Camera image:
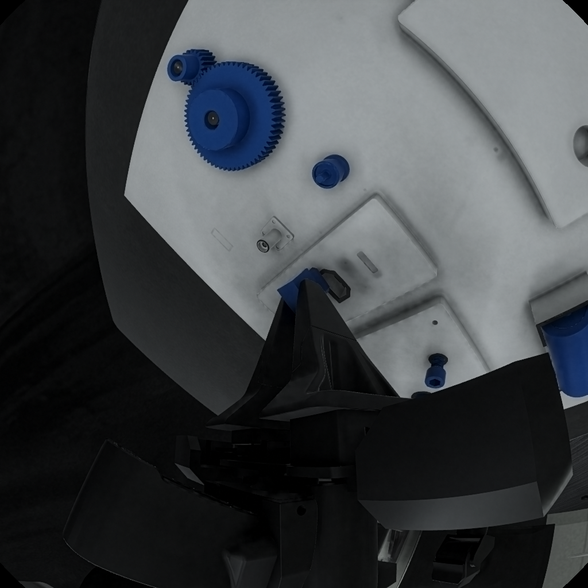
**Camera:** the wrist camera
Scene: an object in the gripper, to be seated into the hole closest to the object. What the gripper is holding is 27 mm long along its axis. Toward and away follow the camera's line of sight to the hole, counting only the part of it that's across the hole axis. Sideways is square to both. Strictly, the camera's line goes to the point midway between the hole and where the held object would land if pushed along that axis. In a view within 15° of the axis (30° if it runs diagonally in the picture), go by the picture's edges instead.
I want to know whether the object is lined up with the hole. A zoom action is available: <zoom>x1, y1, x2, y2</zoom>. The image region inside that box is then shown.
<zoom>260, 250, 360, 350</zoom>
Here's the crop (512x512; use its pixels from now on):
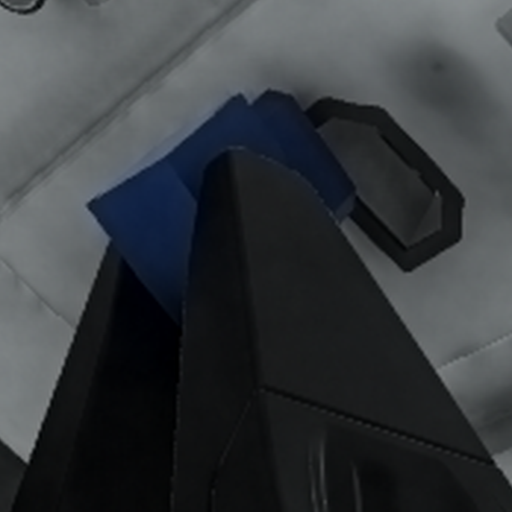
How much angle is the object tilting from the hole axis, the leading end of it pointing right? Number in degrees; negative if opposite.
+6
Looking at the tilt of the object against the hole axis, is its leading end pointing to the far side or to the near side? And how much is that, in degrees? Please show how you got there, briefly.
If it were straight, the object would be seen about 43° from end-on
It's seen about 36° from end-on
Its back end leans 43 - 36 = 7° to the near side, so its leading end points to the far side
So: 7 degrees to the far side
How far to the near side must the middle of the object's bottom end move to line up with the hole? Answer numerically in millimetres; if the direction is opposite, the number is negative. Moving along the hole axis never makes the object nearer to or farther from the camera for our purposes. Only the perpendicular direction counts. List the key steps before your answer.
Leading end at (299, 155), hole at (380, 180)
Gap along the axis ≈ 4.6 mm
Pushed straight in, it lands at (315, 133)
Its miss has a component of 3.7 px to the near side
Scale that way ≈ 6.48 px/mm
Offset = 3.7 / 6.48 = 0.6 mm
So: -0.6
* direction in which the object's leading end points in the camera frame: [0.48, -0.45, 0.75]
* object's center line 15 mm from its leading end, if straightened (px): (243, 235)
